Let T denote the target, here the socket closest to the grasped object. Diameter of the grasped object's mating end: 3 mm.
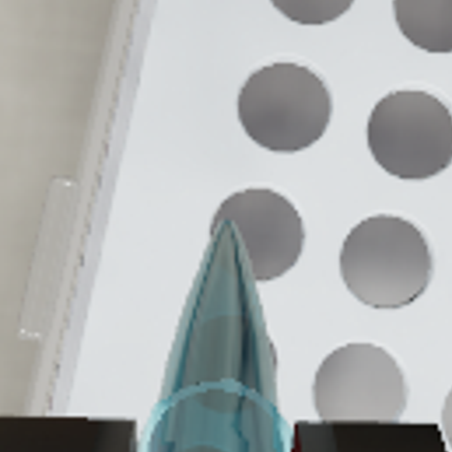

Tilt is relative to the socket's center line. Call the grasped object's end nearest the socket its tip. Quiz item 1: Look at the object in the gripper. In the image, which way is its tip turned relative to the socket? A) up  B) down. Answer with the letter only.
A

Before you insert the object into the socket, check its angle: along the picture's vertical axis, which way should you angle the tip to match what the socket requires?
Down

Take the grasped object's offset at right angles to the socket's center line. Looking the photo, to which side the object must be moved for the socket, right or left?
Right

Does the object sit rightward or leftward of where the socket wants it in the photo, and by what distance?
Leftward, 2 mm
